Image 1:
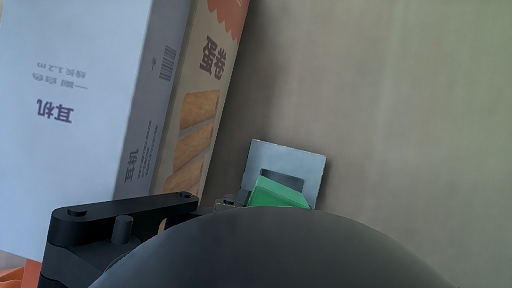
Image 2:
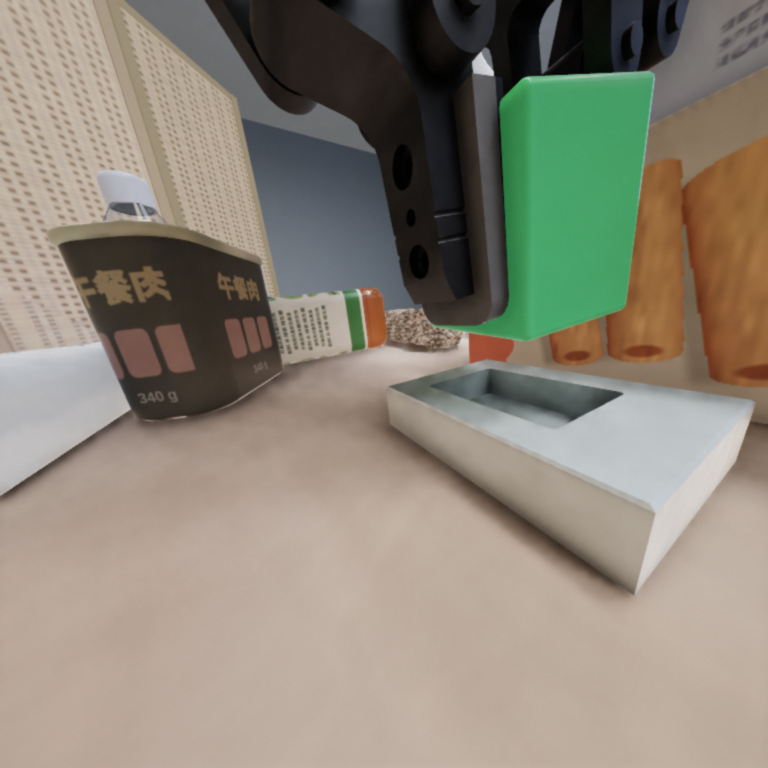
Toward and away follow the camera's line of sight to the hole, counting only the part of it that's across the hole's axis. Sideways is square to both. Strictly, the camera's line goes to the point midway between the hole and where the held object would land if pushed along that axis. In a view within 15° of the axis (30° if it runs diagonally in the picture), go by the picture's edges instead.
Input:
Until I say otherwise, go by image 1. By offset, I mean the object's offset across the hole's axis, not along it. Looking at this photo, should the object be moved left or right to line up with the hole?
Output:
It should be moved right.
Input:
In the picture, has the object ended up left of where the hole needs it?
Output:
Yes
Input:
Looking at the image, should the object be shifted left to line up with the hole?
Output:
No
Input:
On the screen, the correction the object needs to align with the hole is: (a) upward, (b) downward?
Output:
(a) upward
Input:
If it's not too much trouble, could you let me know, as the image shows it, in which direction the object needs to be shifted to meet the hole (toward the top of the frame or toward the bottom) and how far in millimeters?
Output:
Toward the top of the frame, 2 mm
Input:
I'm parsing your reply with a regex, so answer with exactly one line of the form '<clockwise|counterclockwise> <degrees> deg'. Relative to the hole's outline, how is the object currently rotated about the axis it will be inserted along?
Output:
clockwise 10 deg
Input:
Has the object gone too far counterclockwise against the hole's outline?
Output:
No
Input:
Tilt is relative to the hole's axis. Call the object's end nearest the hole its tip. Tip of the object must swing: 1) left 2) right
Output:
2
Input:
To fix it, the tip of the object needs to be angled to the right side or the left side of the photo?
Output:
It needs to be angled to the right side.
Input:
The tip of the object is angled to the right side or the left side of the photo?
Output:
It is angled to the left side.
